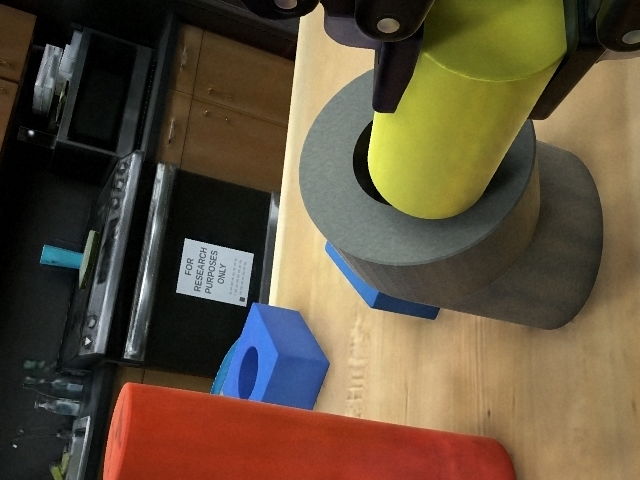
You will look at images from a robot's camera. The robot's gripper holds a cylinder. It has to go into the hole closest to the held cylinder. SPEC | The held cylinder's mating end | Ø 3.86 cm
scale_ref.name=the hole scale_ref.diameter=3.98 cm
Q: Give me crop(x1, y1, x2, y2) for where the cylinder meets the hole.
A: crop(160, 0, 510, 350)
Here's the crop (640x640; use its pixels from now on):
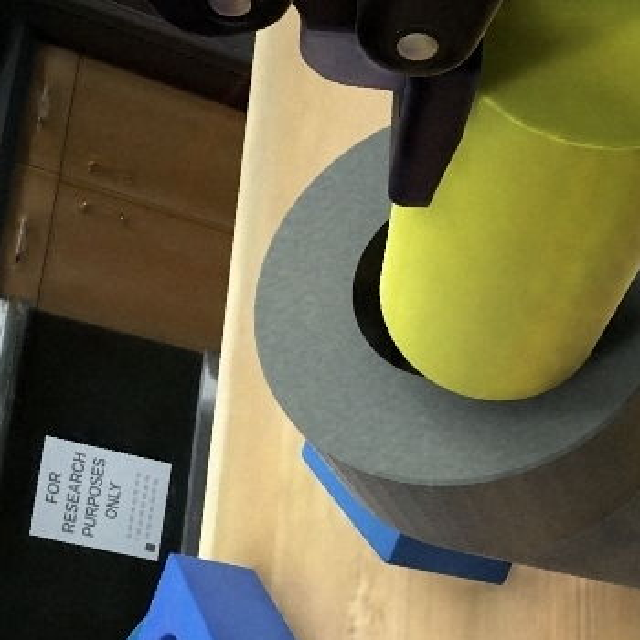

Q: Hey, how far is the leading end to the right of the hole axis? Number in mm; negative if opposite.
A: 4.3

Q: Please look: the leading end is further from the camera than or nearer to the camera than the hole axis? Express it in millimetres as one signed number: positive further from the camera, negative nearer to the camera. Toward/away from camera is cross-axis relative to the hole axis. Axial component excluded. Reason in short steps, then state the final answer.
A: Leading end at (491, 296), hole at (457, 279)
Gap along the axis ≈ 7.7 mm
Pushed straight in, it lands at (498, 318)
Its miss has a component of 51.1 px nearer to the camera
Scale that way ≈ 4.8 px/mm
Offset = 51.1 / 4.8 = 10.6 mm
Answer: -10.6

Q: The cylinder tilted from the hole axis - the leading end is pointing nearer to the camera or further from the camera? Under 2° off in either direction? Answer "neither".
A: further

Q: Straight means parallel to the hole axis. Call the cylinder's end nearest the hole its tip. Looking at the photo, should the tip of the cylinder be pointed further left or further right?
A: It should be pointed further right.

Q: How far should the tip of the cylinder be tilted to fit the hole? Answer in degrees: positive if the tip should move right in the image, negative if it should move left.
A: +18°

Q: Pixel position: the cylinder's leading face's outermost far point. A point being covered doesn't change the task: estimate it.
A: (458, 200)

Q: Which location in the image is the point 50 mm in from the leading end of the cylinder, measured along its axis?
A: (555, 125)

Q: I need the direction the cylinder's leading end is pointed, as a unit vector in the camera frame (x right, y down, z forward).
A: [-0.02, 0.34, 0.94]

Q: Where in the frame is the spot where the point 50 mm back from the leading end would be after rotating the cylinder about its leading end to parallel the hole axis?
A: (424, 117)
